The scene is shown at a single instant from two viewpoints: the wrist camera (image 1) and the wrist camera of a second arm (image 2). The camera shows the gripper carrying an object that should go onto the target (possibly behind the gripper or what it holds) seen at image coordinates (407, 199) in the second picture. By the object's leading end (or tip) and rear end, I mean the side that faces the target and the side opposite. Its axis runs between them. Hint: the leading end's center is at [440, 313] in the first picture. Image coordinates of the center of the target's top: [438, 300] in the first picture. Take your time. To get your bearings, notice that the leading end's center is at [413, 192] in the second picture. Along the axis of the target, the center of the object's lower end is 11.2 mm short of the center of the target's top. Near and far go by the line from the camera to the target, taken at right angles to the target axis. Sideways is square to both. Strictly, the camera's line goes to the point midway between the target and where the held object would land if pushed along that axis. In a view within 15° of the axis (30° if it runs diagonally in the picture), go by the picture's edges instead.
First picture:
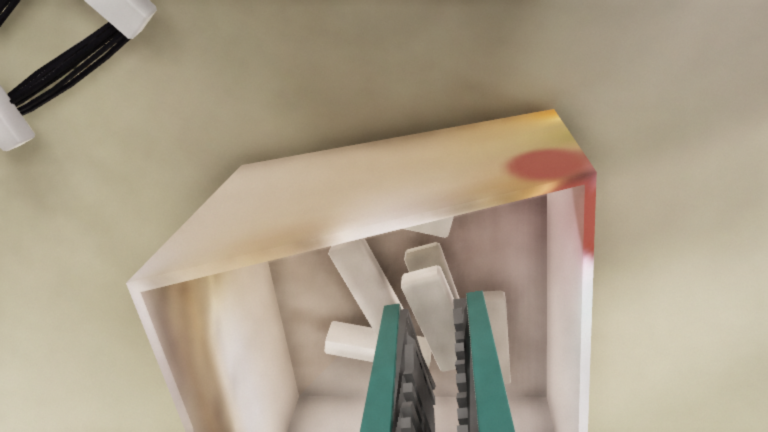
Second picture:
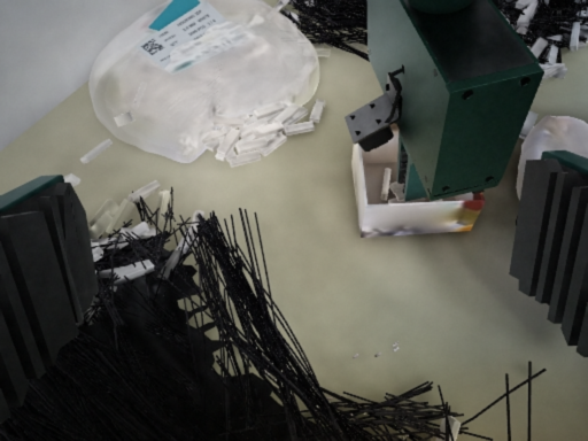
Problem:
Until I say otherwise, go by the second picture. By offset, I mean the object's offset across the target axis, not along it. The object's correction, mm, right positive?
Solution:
-3.7 mm
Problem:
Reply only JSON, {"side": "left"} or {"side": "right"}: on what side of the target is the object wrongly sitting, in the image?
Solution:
{"side": "right"}
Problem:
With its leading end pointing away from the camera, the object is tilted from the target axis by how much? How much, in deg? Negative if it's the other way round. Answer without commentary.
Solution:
2.4
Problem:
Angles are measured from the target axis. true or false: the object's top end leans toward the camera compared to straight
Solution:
true
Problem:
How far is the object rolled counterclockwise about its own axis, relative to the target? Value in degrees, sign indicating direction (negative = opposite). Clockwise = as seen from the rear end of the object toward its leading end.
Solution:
1.1
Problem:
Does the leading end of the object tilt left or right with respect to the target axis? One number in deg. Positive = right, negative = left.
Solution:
4.5
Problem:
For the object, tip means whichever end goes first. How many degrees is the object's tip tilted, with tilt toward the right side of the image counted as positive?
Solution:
4.5°
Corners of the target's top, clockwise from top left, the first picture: [402, 258], [438, 249], [471, 339], [437, 346]
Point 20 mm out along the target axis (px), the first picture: [436, 346]
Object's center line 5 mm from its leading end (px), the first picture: [440, 326]
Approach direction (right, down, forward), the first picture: [0.11, -0.44, 0.89]
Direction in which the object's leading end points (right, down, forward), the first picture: [0.09, -0.52, 0.85]
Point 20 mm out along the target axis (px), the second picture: [410, 185]
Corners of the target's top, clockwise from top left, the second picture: [388, 199], [420, 190], [425, 199], [392, 208]
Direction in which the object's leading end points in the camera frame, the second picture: [0.13, 0.55, 0.82]
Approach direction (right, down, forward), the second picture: [0.05, 0.57, 0.82]
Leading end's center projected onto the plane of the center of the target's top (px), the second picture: [411, 200]
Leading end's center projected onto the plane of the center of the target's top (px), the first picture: [440, 289]
